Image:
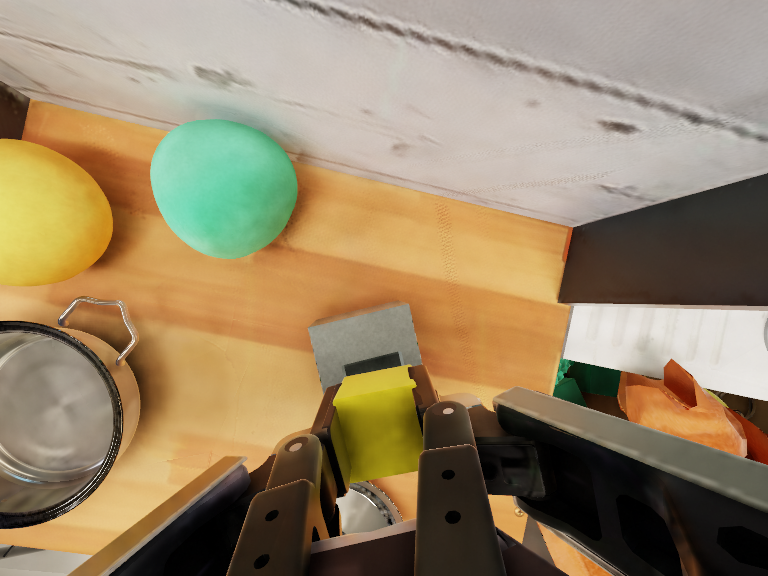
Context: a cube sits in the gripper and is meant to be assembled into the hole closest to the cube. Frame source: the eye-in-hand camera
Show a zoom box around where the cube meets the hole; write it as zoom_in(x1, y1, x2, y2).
zoom_in(290, 320, 450, 480)
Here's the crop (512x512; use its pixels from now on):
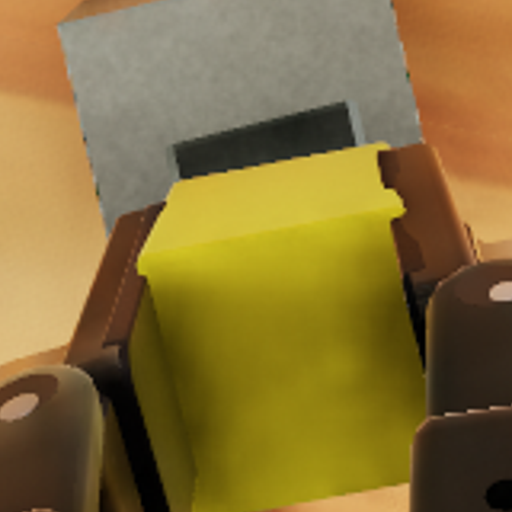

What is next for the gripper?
Swing the cube's back end 6.3 degrees to the right, pivoting on its leading end. Shift the cube 0.8 mm to the left and 0.8 mm away from the viewer. Then slide it straight in.

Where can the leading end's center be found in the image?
(301, 267)

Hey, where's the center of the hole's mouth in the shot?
(282, 217)

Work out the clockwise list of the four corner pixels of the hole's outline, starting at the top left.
(163, 146), (355, 98), (399, 287), (208, 337)

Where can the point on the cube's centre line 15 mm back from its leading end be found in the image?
(299, 314)

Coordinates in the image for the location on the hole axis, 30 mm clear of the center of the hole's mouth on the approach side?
(300, 287)

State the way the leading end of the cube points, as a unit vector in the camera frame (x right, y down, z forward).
[0.02, -0.02, 1.00]

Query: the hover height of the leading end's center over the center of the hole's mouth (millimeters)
25.4

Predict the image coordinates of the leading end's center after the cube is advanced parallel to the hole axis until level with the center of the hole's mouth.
(286, 211)

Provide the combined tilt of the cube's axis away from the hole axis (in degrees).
6.4
